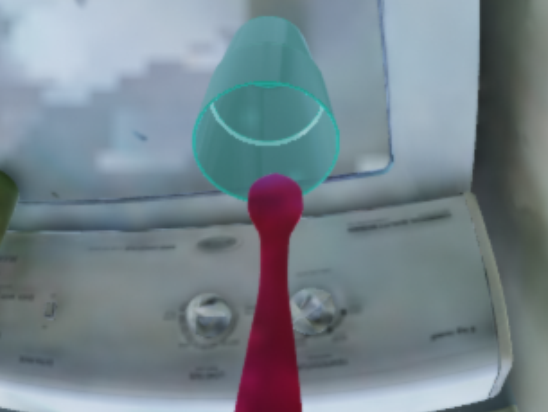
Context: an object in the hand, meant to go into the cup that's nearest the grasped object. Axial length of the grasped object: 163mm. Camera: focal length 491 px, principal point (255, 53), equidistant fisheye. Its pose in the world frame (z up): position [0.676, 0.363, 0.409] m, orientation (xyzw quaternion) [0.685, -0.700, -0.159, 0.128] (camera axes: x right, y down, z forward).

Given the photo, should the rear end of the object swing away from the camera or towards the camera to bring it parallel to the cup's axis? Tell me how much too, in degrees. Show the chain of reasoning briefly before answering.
If it were straight, the object would be seen about 38° from end-on
It's seen about 33° from end-on
Its rear end leans 38 - 33 = 5° towards the camera, so its leading end points away from the camera
Final answer: Away, 5°
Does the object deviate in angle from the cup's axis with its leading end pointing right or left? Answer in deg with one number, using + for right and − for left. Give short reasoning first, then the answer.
Leading end at (276, 175)
50 mm back along its center line: (274, 240)
If it were straight, that would be at (275, 248)
The difference has a component of 1.9 px left
At about 2.47 px/mm, that's 1.9 / 2.47 = 0.8 mm
Its rear end leans asin(0.8 / 50) = 1° that way, so its leading end points right
Final answer: +1
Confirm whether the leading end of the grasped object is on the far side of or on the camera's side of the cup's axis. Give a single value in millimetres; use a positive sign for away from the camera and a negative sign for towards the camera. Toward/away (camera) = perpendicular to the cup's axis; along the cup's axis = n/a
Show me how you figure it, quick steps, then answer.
Leading end at (276, 175), cup at (265, 147)
Gap along the axis ≈ 43.2 mm
Pushed straight in, it lands at (276, 128)
Its miss has a component of 19.2 px towards the camera
Scale that way ≈ 1.46 px/mm
Offset = 19.2 / 1.46 = 13.2 mm
Final answer: -13.2
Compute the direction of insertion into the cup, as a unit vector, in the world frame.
[0.00, 0.00, -1.00]
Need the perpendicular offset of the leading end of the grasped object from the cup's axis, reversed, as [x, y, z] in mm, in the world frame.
[-13.0, 6.2, 0.0]
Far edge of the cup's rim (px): (265, 201)
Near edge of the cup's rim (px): (266, 84)
